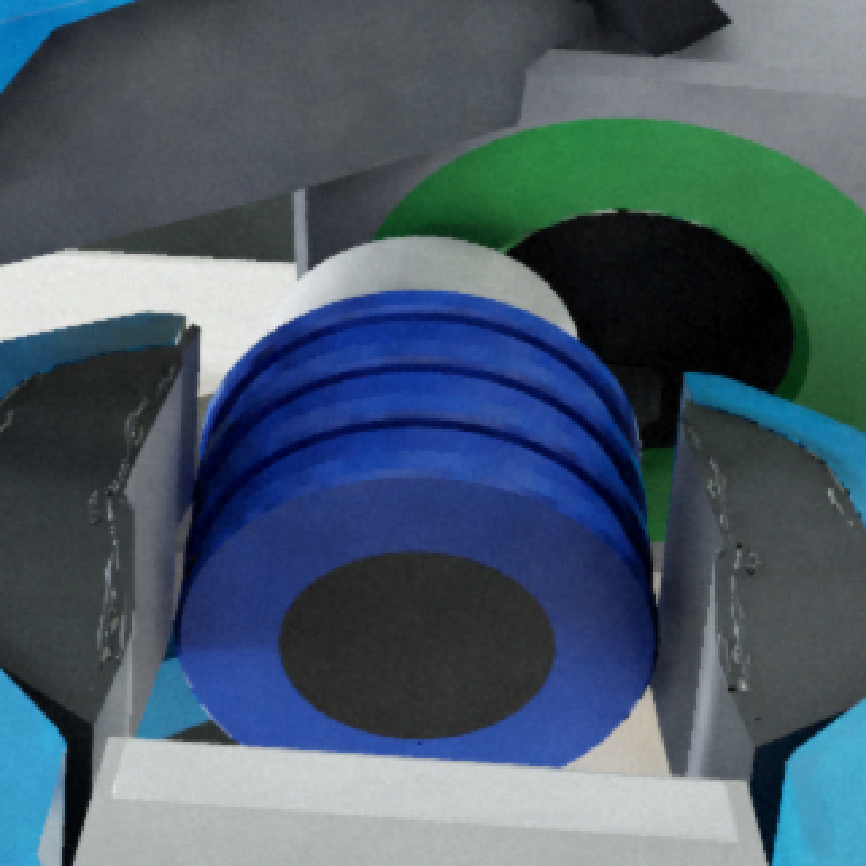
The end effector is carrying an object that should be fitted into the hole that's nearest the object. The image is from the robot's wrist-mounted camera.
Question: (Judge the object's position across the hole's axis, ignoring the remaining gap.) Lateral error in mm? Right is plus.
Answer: -20.8 mm
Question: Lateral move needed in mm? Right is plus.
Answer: 20.8 mm
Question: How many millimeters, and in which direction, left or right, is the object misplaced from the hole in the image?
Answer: 20.8 mm, left
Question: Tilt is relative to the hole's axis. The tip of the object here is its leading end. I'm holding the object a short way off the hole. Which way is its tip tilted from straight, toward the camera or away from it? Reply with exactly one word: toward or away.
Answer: away
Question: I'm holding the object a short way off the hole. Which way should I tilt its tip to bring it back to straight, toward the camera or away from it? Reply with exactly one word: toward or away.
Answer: toward
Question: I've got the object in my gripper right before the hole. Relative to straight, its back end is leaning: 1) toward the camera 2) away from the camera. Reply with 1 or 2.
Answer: 1
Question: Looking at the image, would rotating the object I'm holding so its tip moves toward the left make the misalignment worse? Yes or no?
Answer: Yes
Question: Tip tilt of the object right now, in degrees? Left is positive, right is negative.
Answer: +6°
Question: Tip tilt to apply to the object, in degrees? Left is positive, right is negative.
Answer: -6°
